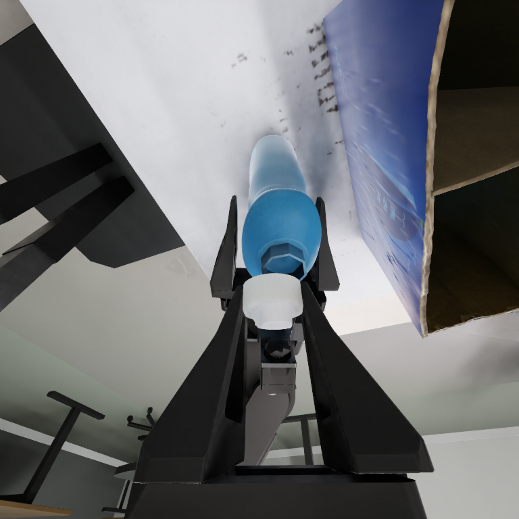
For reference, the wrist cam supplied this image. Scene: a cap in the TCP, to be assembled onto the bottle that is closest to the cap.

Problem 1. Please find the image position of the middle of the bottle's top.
(284, 272)

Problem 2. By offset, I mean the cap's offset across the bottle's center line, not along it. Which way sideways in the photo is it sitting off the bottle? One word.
left

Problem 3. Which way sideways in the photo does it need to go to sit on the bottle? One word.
right

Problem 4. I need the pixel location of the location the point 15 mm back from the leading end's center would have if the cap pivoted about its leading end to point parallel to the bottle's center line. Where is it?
(273, 308)

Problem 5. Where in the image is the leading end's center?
(271, 286)

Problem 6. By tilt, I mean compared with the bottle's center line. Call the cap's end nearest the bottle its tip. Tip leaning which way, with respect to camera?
Toward the camera.

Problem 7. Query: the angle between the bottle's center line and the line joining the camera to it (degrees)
42

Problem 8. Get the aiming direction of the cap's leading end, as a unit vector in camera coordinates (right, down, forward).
[-0.02, -0.85, 0.52]

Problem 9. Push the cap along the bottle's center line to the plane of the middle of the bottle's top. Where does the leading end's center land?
(271, 276)

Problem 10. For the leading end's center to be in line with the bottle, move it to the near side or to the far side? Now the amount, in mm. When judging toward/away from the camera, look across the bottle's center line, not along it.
2.2 mm to the near side

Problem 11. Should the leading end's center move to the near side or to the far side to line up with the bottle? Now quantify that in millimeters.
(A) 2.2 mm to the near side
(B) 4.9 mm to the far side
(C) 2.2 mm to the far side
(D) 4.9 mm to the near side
A

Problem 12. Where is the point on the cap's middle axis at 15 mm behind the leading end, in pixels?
(273, 313)

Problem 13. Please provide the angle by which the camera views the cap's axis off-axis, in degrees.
65

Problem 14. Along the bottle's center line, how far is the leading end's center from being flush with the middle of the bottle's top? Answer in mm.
8.8 mm

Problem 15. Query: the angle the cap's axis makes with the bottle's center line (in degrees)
20
